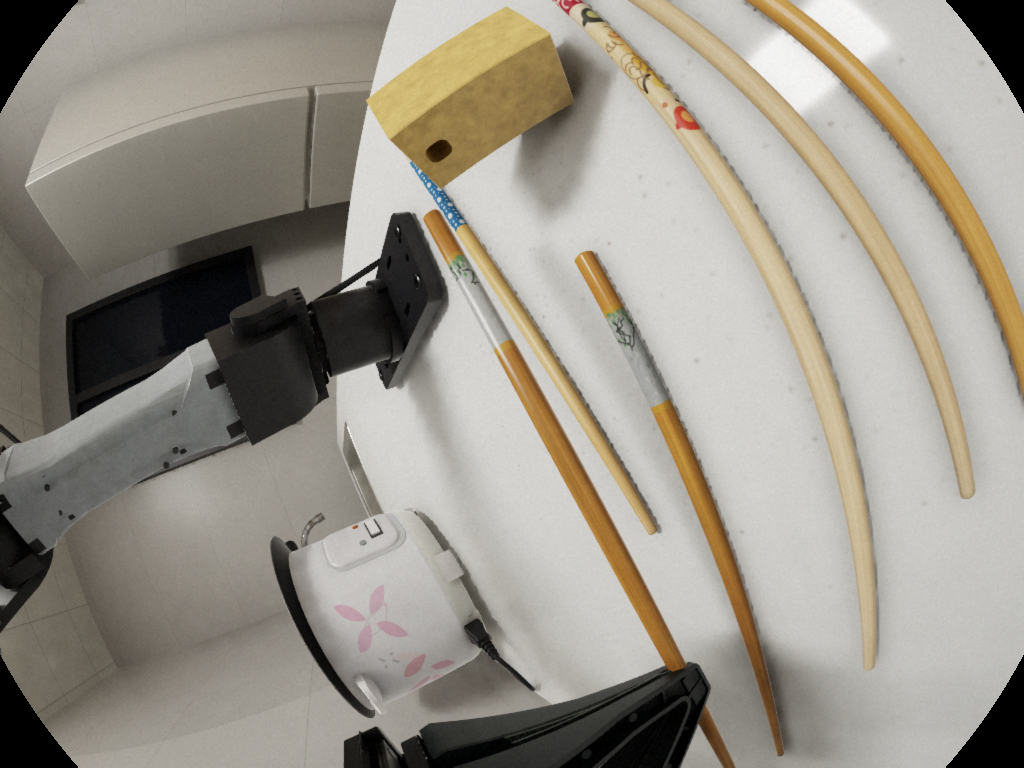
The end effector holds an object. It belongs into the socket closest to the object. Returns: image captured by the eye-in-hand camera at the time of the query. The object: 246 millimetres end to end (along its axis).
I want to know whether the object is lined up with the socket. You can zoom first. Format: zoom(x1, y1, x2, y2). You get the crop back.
zoom(340, 100, 520, 280)
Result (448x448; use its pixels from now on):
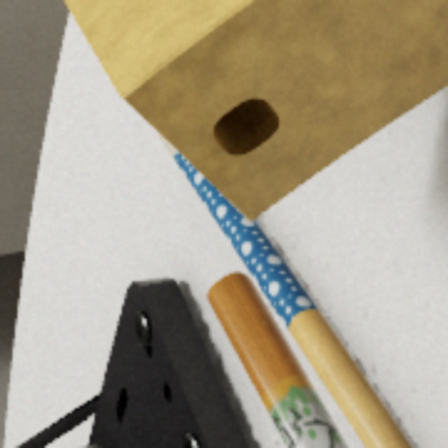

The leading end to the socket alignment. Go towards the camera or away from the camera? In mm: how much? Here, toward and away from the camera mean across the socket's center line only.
towards, 23.3 mm

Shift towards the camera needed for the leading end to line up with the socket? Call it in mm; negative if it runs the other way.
23.3

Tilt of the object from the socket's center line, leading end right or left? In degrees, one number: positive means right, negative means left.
0

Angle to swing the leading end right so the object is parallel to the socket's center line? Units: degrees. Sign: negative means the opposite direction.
0

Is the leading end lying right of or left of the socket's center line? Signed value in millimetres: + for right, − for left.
-13.2

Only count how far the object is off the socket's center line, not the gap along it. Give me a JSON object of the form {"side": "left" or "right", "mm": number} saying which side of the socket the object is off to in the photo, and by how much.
{"side": "left", "mm": 13.2}

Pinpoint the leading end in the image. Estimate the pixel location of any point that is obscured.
(228, 287)

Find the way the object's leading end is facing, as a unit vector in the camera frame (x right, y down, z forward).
[-0.46, -0.86, 0.22]

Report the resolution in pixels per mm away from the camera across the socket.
5.7

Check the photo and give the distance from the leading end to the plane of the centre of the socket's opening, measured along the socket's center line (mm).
2.2 mm

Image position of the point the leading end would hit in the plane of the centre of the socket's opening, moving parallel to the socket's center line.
(223, 277)

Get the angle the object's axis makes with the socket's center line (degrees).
1 deg
